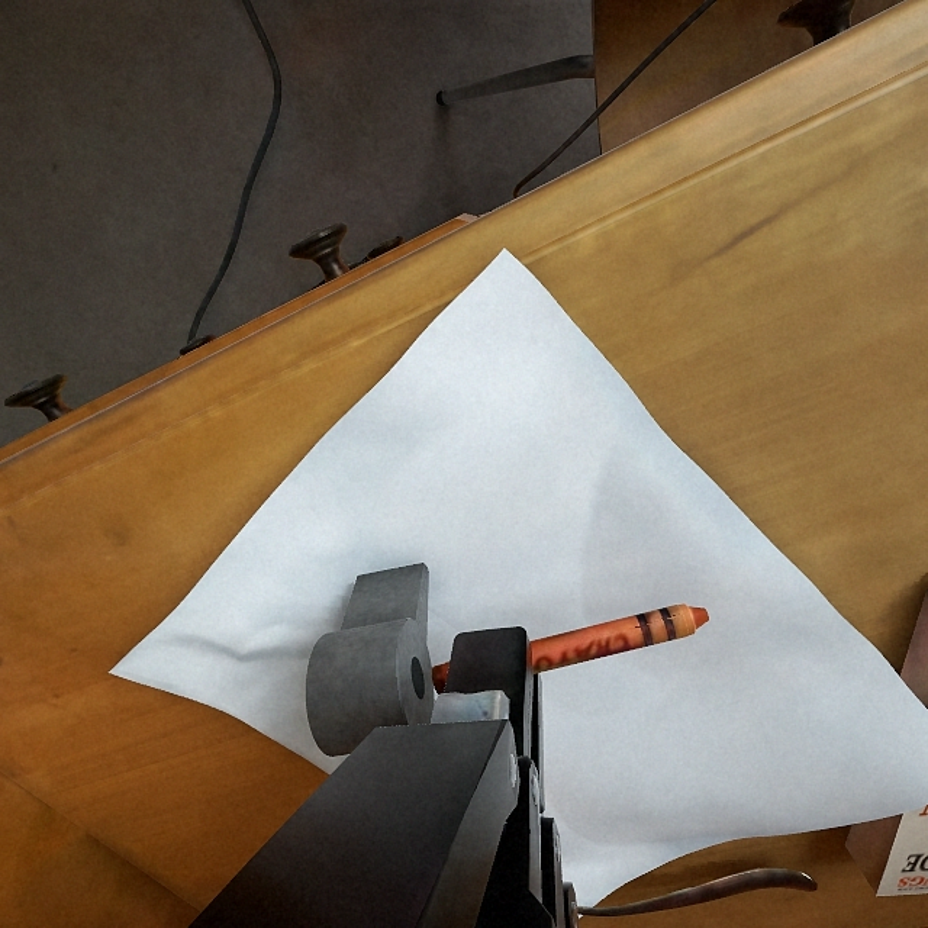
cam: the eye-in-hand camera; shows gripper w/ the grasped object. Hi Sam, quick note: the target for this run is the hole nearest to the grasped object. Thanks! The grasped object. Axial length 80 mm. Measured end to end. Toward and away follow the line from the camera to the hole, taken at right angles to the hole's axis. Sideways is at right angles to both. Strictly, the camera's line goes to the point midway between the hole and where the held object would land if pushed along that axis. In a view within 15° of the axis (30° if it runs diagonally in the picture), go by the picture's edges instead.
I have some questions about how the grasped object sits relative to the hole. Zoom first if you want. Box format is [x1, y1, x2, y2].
[360, 600, 510, 750]
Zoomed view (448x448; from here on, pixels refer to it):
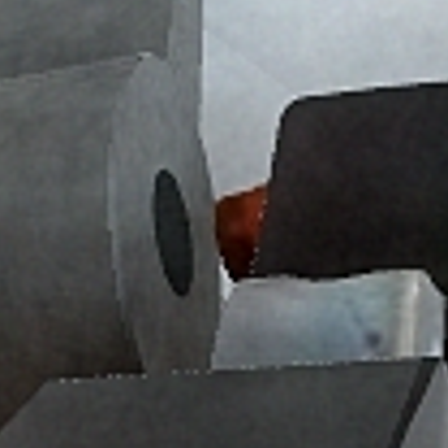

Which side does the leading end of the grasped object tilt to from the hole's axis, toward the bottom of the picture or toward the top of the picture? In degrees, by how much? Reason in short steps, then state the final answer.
Leading end at [226, 243]
10 mm back along its center line: [322, 219]
If it were straight, that would be at [323, 227]
The difference has a component of 8.2 px toward the top of the picture
At about 11.08 px/mm, that's 8.2 / 11.08 = 0.7 mm
Its tail end leans asin(0.7 / 10) = 4° that way, so its leading end points toward the bottom of the picture
So: down, 4 degrees

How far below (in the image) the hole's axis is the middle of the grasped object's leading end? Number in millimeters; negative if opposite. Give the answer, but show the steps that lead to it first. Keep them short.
Leading end at [226, 243], hole at [173, 232]
Gap along the axis ≈ 4.2 mm
Pushed straight in, it lands at [186, 249]
Its miss has a component of 19.3 px toward the bottom of the picture
Scale that way ≈ 11.05 px/mm
Offset = 19.3 / 11.05 = 1.7 mm
So: 1.7

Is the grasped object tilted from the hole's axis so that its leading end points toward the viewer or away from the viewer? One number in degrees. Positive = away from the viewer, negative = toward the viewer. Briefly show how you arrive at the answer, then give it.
If it were straight, the grasped object would be seen about 75° from end-on
It's seen about 76° from end-on
Its tail end leans 76 - 75 = 1° away from the viewer, so its leading end points toward the viewer
So: -1
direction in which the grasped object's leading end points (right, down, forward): [-0.96, 0.27, 0.09]
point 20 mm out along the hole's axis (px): [371, 199]
